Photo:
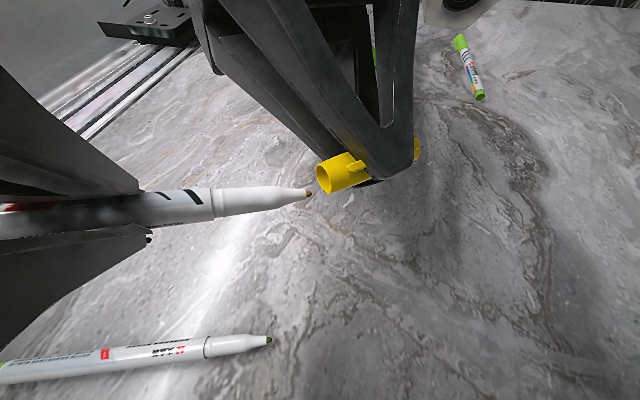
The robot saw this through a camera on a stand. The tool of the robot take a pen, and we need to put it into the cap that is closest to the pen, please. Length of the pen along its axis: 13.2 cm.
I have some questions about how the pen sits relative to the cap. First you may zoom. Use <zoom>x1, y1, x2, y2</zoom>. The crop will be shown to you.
<zoom>220, 120, 350, 250</zoom>
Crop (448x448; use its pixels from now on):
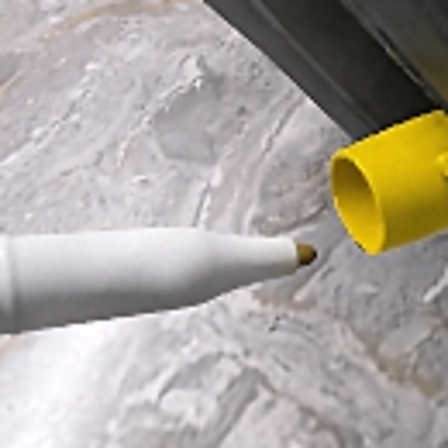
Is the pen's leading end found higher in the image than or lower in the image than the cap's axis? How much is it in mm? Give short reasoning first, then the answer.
Leading end at (316, 253), cap at (355, 204)
Gap along the axis ≈ 3.7 mm
Pushed straight in, it lands at (347, 241)
Its miss has a component of 31.2 px toward the bottom of the picture
Scale that way ≈ 9.83 px/mm
Offset = 31.2 / 9.83 = 3.2 mm
Answer: Lower, 3.2 mm
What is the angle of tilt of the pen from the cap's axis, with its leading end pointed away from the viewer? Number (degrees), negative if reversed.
4
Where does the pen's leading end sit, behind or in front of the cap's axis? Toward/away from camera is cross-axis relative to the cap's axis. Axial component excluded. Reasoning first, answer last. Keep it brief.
Leading end at (316, 253), cap at (355, 204)
Gap along the axis ≈ 3.7 mm
Pushed straight in, it lands at (347, 241)
Its miss has a component of 21.2 px away from the viewer
Scale that way ≈ 3.57 px/mm
Offset = 21.2 / 3.57 = 5.9 mm
Answer: Behind
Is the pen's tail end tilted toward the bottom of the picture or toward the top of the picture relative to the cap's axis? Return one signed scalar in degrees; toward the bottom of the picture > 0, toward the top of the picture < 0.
-15
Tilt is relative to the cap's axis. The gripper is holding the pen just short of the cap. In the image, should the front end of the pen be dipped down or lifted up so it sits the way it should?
up
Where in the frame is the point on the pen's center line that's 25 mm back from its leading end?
(63, 279)
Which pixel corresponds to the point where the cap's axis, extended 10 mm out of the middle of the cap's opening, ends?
(263, 240)
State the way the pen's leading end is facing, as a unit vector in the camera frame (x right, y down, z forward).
[0.91, -0.11, 0.41]
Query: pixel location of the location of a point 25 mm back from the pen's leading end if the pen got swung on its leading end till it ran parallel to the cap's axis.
(80, 348)
